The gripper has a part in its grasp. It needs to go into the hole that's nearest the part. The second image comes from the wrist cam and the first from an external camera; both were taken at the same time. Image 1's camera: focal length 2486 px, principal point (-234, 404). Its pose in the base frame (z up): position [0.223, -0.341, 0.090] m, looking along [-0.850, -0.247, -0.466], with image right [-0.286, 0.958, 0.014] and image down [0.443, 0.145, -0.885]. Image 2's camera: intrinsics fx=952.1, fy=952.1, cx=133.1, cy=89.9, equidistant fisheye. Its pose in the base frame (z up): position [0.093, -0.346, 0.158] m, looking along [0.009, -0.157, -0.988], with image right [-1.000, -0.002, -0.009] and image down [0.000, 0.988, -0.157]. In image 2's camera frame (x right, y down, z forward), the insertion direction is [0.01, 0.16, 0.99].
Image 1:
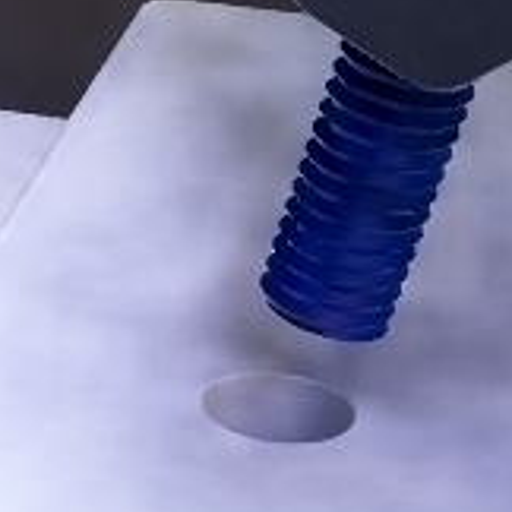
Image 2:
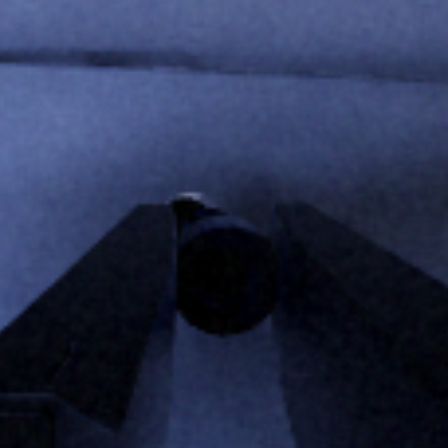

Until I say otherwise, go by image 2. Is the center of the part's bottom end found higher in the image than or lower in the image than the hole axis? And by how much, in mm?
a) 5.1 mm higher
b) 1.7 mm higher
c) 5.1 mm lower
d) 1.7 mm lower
d

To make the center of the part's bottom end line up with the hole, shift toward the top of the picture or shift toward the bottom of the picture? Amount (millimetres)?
1.7 mm up

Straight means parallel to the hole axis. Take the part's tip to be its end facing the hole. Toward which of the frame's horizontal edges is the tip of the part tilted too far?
Toward the top edge
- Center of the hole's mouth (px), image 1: (278, 405)
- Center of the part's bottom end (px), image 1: (322, 308)
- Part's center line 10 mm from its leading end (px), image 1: (374, 159)
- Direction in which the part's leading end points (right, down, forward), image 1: [-0.19, 0.84, 0.50]
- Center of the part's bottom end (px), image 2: (207, 235)
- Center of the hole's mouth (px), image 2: (189, 224)
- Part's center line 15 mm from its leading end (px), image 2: (216, 257)
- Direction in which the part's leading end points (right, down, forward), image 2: [0.00, -0.03, 1.00]
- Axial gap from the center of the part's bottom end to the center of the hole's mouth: 5.7 mm
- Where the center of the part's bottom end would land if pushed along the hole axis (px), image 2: (205, 236)
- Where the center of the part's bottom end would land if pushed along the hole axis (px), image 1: (311, 393)
